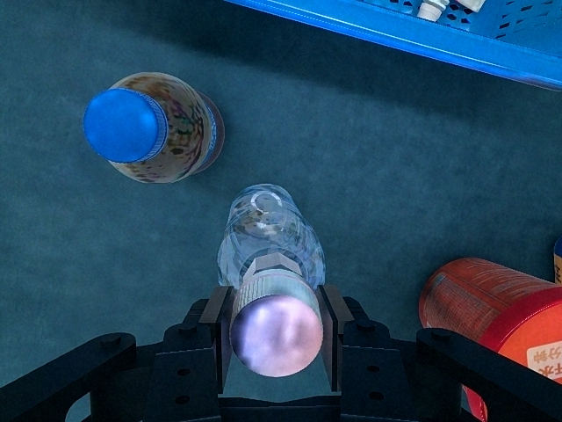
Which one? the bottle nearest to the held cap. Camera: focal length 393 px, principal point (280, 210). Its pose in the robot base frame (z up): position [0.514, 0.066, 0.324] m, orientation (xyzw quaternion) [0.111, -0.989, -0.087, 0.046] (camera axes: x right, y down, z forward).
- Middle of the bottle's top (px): (275, 295)
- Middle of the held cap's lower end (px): (276, 308)
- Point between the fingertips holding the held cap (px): (275, 316)
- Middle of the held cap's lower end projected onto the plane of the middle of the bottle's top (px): (274, 298)
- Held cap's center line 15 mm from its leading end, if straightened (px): (278, 326)

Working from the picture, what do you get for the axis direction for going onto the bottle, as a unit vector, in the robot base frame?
[0.00, 0.00, -1.00]

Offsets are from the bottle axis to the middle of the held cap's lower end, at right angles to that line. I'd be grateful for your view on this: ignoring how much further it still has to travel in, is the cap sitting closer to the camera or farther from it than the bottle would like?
farther

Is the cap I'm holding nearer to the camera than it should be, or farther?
It's farther than it should be.

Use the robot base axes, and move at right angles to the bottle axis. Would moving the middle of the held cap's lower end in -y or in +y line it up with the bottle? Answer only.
-y

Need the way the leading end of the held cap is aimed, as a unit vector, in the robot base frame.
[-0.04, -0.07, -1.00]

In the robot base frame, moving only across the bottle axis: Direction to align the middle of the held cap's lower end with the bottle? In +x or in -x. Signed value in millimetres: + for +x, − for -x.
-0.2

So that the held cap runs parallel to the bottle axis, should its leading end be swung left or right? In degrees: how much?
3° left

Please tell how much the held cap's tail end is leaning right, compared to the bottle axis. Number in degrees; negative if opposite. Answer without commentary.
-3

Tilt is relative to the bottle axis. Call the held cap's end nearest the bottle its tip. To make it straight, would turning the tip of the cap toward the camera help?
No

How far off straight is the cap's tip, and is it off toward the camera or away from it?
3°, toward the camera
